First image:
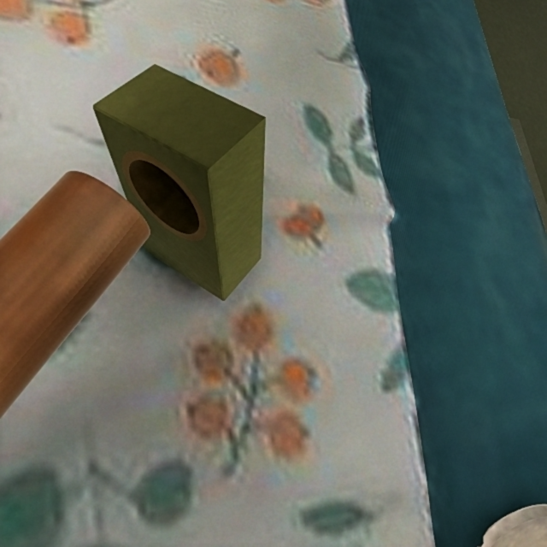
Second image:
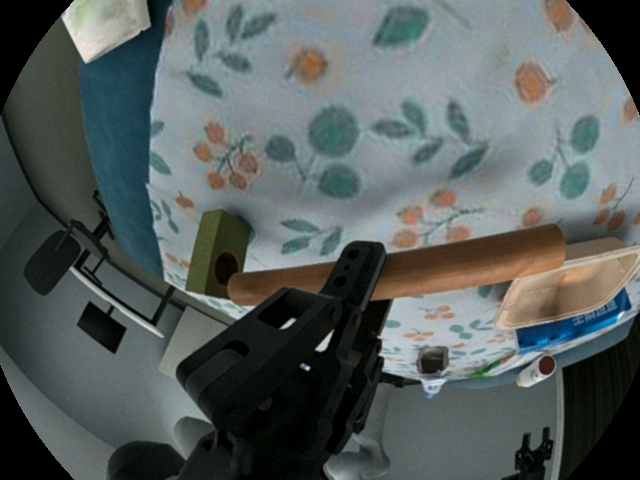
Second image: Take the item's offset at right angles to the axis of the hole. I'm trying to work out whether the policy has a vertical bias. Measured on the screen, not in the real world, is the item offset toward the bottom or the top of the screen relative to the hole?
Bottom
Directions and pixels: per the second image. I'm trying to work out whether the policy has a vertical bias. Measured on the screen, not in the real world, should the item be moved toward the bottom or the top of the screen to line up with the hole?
Top
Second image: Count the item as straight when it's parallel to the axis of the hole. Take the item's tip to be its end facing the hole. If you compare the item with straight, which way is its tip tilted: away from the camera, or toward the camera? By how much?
Away from the camera, 5 degrees
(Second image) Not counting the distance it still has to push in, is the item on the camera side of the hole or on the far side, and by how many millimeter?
On the camera side, 5 mm.
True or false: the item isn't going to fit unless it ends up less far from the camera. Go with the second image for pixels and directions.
False
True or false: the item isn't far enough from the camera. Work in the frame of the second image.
True
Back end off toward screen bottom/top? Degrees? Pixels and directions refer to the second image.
Toward screen top, 7°
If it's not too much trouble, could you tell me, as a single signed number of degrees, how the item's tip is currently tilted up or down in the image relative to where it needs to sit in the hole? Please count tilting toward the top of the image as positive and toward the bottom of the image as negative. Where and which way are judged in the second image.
-7°
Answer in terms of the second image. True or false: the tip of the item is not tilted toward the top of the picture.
True
